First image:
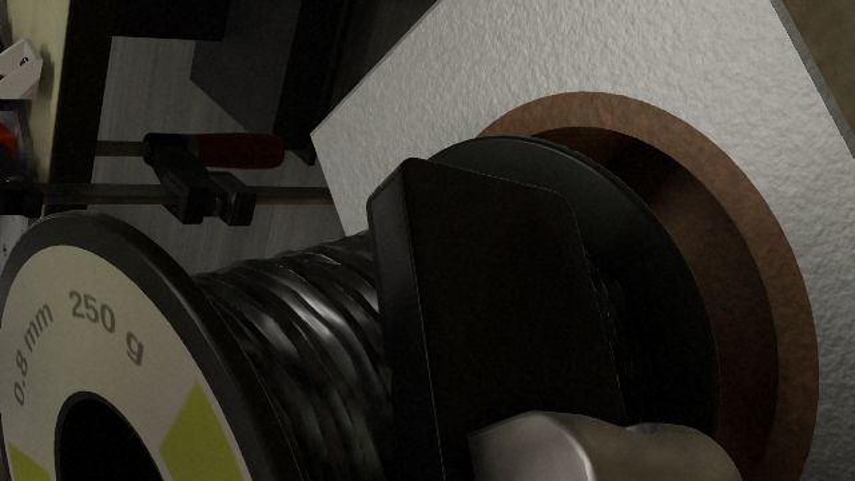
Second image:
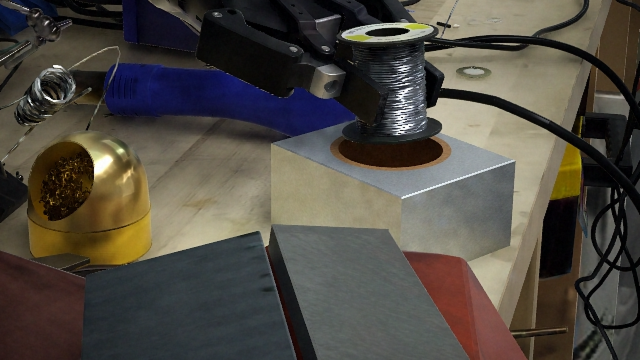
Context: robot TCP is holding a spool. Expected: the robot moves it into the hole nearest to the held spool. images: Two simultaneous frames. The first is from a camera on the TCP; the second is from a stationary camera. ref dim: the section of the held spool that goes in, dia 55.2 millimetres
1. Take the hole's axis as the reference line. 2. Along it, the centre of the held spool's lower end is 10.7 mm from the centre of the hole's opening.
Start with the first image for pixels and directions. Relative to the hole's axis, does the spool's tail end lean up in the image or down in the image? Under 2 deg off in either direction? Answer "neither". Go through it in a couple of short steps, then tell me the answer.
Leading end at (520, 347)
30 mm back along its center line: (342, 426)
If it were straight, that would be at (329, 396)
The difference has a component of 31.5 px down in the image
At about 9.55 px/mm, that's 31.5 / 9.55 = 3.3 mm
Its tail end leans asin(3.3 / 30) = 6° that way, so its leading end points up in the image
Answer: Down
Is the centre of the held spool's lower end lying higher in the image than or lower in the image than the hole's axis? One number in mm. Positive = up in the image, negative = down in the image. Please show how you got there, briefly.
Leading end at (520, 347), hole at (575, 339)
Gap along the axis ≈ 10.7 mm
Pushed straight in, it lands at (573, 334)
Its miss has a component of 6.0 px up in the image
Scale that way ≈ 7.4 px/mm
Offset = 6.0 / 7.4 = 0.8 mm
Answer: 0.8
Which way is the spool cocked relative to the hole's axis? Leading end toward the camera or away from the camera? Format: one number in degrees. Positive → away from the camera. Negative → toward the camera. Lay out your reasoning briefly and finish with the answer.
Leading end at (520, 347)
30 mm back along its center line: (342, 426)
If it were straight, that would be at (329, 396)
The difference has a component of 4.3 px toward the camera
At about 5.26 px/mm, that's 4.3 / 5.26 = 0.8 mm
Its tail end leans asin(0.8 / 30) = 2° that way, so its leading end points away from the camera
Answer: 2
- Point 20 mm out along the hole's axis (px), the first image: (470, 367)
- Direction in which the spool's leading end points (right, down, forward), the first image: [0.70, -0.19, 0.69]
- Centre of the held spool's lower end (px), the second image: (392, 131)
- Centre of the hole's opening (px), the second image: (390, 148)
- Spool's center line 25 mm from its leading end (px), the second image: (389, 86)
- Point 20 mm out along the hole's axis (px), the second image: (391, 114)
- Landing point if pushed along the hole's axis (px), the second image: (391, 149)
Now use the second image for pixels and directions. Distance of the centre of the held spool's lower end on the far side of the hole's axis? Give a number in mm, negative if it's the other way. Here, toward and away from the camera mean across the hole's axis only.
-0.6
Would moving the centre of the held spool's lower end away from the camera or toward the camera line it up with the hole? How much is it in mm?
0.6 mm away
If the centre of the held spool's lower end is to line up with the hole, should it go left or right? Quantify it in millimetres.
0.5 mm left
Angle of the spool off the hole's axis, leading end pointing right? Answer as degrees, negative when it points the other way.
5
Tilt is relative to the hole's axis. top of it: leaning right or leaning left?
left
